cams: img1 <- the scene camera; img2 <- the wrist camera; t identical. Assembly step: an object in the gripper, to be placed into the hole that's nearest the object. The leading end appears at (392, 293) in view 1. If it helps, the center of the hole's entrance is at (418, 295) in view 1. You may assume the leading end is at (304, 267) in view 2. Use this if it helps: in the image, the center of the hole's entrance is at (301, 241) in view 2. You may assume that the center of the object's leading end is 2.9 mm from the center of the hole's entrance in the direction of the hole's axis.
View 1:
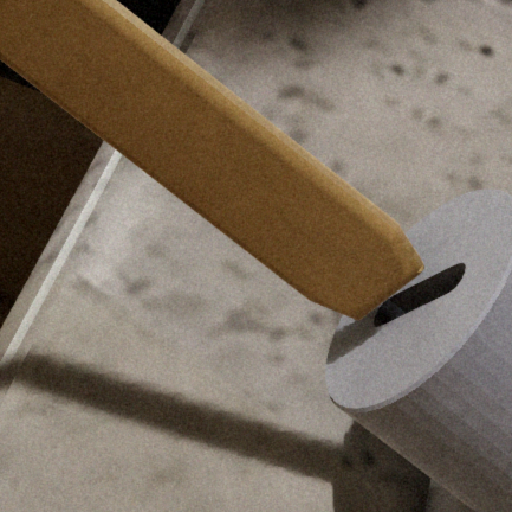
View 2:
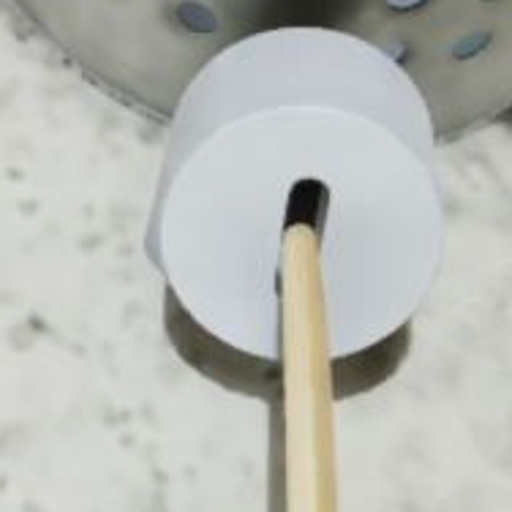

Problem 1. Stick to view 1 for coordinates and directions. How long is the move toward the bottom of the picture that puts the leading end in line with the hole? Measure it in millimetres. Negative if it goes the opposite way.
-2
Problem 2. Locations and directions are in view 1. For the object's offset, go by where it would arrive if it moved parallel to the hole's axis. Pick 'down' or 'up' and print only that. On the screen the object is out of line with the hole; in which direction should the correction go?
up
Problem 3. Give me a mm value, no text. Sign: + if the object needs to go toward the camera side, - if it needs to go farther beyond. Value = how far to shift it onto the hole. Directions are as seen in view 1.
1
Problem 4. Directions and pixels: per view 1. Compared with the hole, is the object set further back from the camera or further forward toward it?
Further back
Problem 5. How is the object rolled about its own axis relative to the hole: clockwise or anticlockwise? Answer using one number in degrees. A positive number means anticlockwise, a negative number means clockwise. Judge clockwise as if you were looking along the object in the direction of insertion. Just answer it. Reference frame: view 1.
16
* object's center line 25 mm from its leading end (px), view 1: (268, 191)
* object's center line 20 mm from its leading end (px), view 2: (304, 340)
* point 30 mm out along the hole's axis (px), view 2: (301, 351)
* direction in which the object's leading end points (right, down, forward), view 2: [0.02, -0.58, 0.82]
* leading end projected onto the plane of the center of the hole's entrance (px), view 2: (304, 257)
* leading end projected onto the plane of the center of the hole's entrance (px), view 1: (406, 304)
